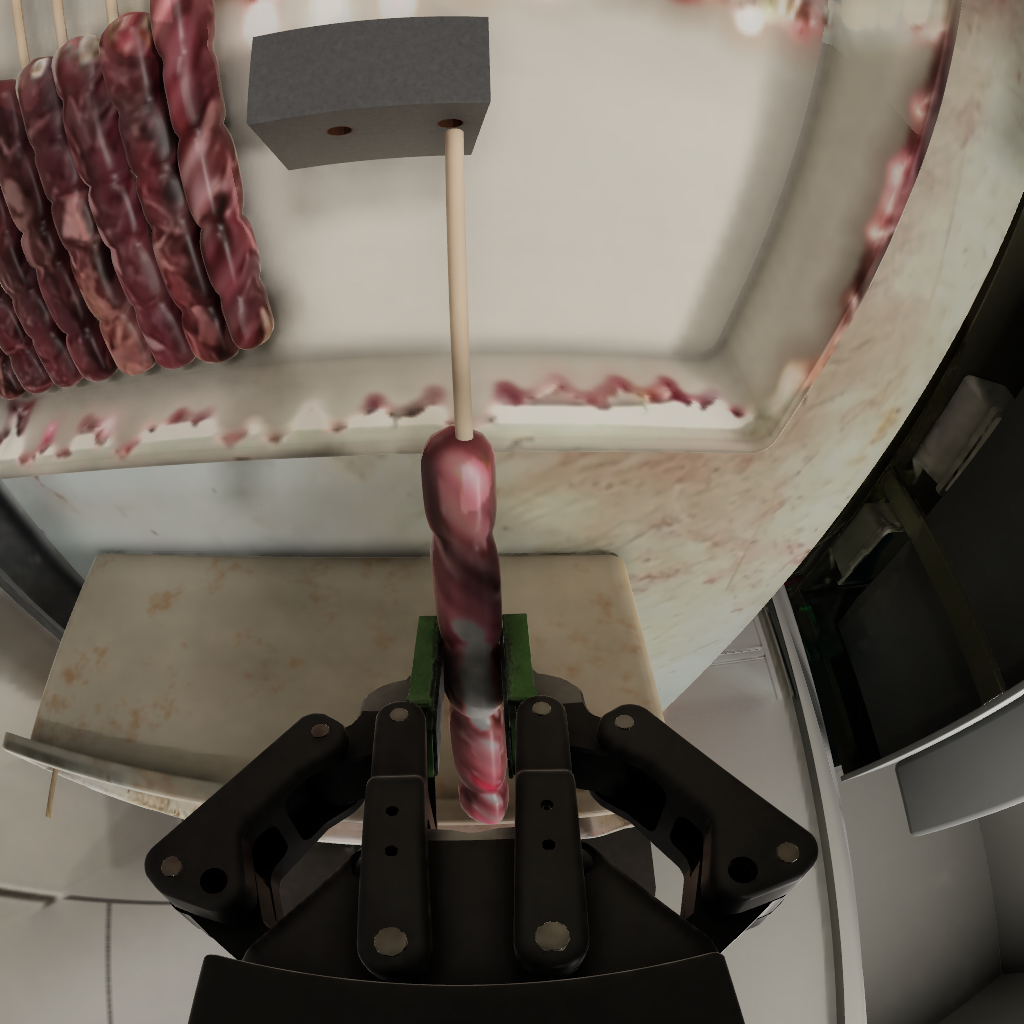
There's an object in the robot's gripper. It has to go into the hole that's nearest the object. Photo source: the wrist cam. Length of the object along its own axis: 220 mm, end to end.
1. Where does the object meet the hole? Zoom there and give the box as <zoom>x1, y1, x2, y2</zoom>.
<zoom>370, 110, 530, 270</zoom>
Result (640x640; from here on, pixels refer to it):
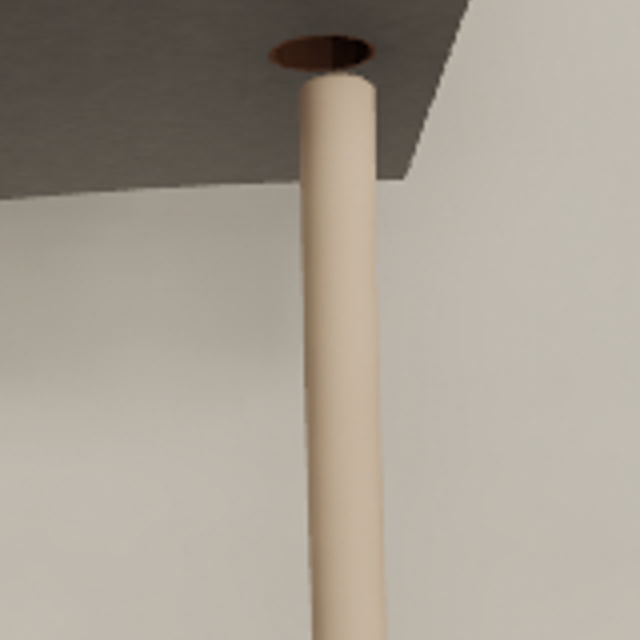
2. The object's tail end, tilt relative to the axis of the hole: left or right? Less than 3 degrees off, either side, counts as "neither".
neither
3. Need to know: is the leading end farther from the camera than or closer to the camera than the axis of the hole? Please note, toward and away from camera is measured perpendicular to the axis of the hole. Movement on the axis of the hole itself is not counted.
Closer
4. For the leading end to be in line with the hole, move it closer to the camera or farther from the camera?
Farther
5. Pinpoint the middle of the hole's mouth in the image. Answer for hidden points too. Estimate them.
(322, 53)
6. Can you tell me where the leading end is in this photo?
(336, 83)
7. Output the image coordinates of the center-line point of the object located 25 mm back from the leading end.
(344, 493)
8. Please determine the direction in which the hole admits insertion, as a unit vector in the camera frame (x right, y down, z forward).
[-0.03, -0.93, -0.37]
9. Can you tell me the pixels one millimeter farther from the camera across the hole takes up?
6.0
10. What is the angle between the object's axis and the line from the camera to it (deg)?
70 degrees
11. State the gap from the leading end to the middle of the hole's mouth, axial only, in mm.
3 mm
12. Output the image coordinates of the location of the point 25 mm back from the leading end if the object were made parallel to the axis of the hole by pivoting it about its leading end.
(347, 492)
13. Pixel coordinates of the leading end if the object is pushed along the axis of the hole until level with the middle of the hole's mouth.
(335, 40)
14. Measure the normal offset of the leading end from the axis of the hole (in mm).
2 mm
